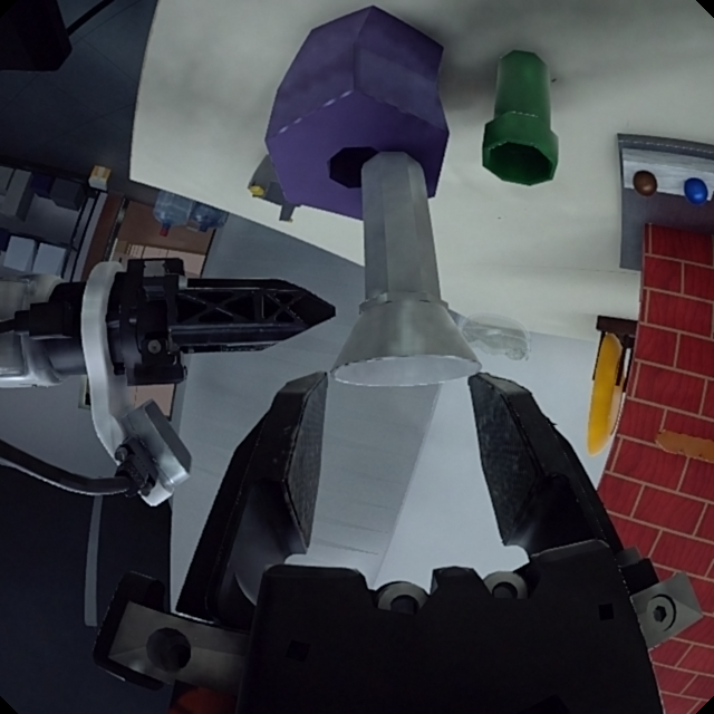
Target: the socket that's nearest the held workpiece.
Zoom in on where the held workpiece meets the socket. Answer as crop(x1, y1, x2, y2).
crop(270, 110, 530, 370)
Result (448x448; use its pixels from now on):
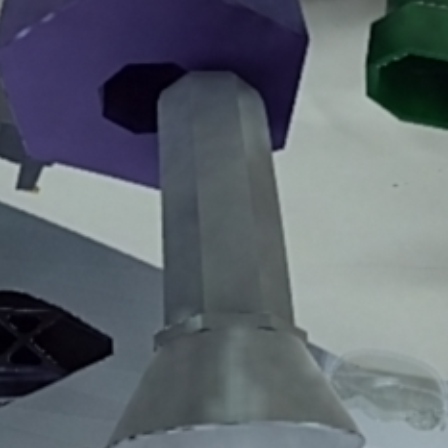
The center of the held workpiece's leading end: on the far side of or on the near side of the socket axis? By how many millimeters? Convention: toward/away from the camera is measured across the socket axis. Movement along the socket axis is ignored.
Far side, 1.1 mm
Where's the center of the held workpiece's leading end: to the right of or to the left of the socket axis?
Right
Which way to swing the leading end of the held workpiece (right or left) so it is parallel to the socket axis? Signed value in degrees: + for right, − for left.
0
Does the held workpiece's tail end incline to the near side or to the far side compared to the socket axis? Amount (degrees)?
Near side, 1°
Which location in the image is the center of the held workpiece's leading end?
[208, 103]
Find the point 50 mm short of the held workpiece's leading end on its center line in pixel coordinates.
[226, 301]
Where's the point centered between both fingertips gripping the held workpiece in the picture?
[230, 441]
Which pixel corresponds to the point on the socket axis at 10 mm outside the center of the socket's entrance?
[153, 133]
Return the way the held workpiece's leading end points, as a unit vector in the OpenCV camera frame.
[-0.01, -0.97, 0.24]
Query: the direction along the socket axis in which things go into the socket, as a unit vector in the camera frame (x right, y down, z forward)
[-0.01, -0.98, 0.21]
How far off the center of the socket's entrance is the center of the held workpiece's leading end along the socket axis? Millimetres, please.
0.6 mm
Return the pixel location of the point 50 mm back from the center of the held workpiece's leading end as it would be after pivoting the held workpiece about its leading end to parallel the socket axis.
[223, 304]
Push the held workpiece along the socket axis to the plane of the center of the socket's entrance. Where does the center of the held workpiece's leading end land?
[208, 101]
